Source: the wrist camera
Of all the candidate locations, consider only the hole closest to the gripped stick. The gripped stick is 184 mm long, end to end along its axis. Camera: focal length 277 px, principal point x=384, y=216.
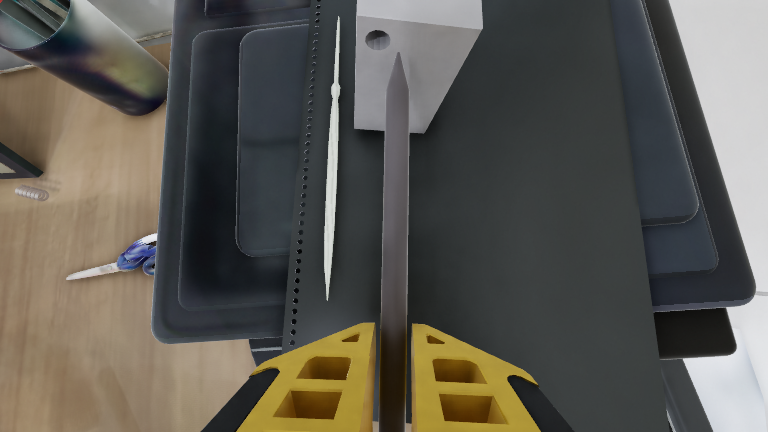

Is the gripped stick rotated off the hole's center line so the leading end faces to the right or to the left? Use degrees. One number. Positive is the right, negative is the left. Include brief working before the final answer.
Leading end at x=398, y=52
50 mm back along its center line: x=395, y=193
If it were straight, that would be at x=397, y=190
The difference has a component of 1.1 px to the left
At about 3.07 px/mm, that's 1.1 / 3.07 = 0.4 mm
Its tail end leans asin(0.4 / 50) = 0° that way
Final answer: 0
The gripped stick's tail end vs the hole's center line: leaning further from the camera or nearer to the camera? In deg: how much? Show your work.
Leading end at x=398, y=52
50 mm back along its center line: x=395, y=193
If it were straight, that would be at x=397, y=190
The difference has a component of 3.1 px further from the camera
At about 0.81 px/mm, that's 3.1 / 0.81 = 3.8 mm
Its tail end leans asin(3.8 / 50) = 4° that way, so its leading end points nearer to the camera
Final answer: further, 4°
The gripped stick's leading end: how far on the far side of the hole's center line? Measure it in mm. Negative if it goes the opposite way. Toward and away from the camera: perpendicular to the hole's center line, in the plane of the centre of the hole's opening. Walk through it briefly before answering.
Leading end at x=398, y=52, hole at x=377, y=40
Gap along the axis ≈ 11.4 mm
Pushed straight in, it lands at x=398, y=23
Its miss has a component of 16.9 px nearer to the camera
Scale that way ≈ 2.23 px/mm
Offset = 16.9 / 2.23 = 7.6 mm
Final answer: -7.6
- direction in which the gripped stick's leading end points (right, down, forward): [0.02, -0.99, 0.10]
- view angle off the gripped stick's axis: 54°
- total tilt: 4°
